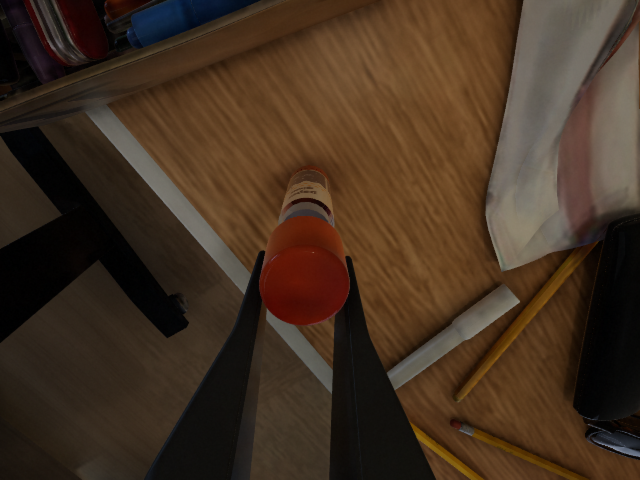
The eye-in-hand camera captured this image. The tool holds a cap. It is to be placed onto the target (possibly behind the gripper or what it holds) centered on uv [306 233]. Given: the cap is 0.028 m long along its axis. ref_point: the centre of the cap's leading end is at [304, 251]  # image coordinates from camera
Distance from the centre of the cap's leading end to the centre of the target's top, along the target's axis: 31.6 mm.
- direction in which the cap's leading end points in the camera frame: [-0.05, -0.37, 0.93]
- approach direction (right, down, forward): [-0.03, -0.36, 0.93]
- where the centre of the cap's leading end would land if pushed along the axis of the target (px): [305, 222]
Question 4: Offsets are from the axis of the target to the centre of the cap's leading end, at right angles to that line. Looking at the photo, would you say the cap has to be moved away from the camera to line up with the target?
Yes
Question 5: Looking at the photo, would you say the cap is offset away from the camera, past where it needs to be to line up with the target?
No
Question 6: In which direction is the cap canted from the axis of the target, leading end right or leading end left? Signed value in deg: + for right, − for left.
-1
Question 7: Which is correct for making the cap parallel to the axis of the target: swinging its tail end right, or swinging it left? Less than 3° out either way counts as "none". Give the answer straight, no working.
none
